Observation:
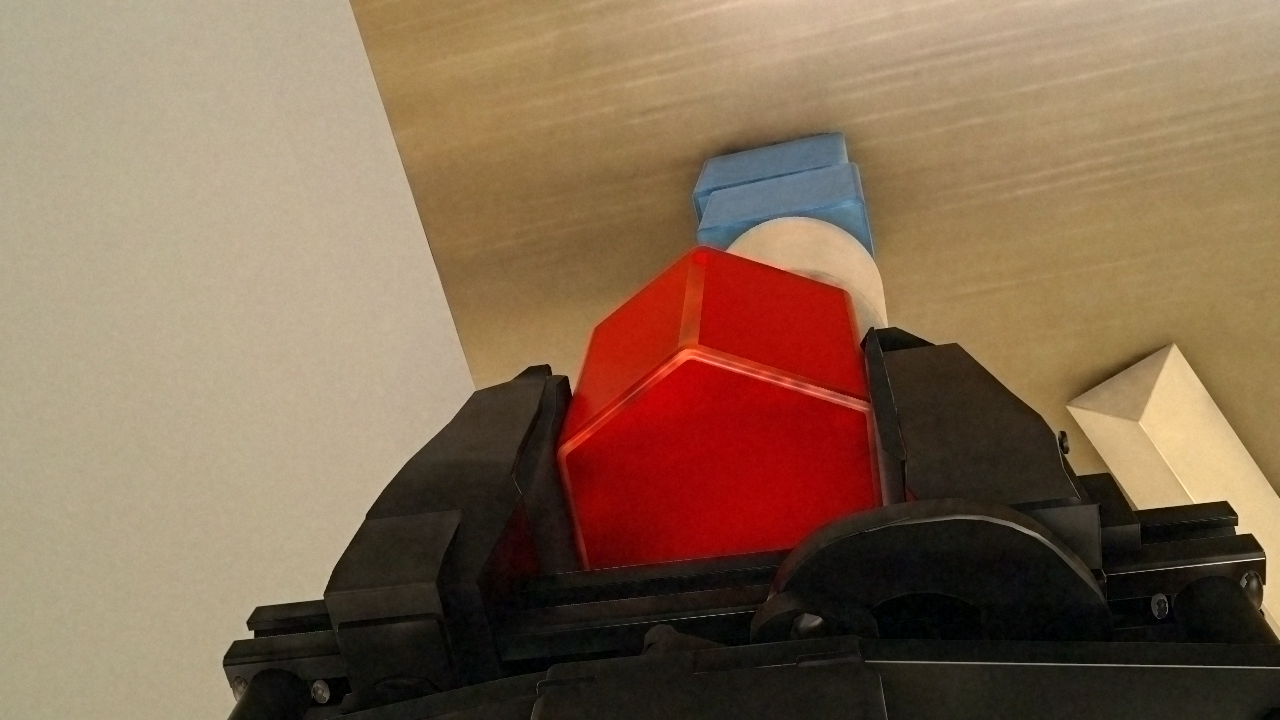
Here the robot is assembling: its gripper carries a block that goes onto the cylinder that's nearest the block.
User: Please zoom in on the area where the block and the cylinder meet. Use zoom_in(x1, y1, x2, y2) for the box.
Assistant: zoom_in(430, 60, 1050, 680)
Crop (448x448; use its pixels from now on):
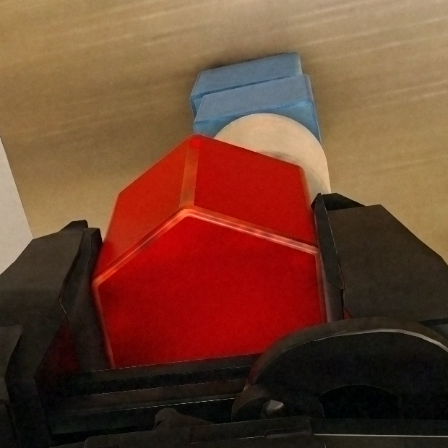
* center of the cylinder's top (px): (261,218)
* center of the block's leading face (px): (216,229)
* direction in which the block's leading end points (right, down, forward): [0.09, -0.38, 0.92]
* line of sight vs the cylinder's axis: 22°
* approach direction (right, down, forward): [0.14, -0.38, 0.91]
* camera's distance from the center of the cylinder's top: 18.3 cm
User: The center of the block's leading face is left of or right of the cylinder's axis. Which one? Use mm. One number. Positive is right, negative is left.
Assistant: -9.0
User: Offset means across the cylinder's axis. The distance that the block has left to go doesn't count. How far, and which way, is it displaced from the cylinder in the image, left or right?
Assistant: 9.0 mm left
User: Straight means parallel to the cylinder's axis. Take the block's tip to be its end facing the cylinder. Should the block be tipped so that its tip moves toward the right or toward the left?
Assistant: Its tip should move toward the right.
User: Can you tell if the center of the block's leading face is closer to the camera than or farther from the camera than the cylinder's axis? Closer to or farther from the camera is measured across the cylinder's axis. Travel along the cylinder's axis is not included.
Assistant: farther
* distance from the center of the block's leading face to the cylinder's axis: 9.3 mm
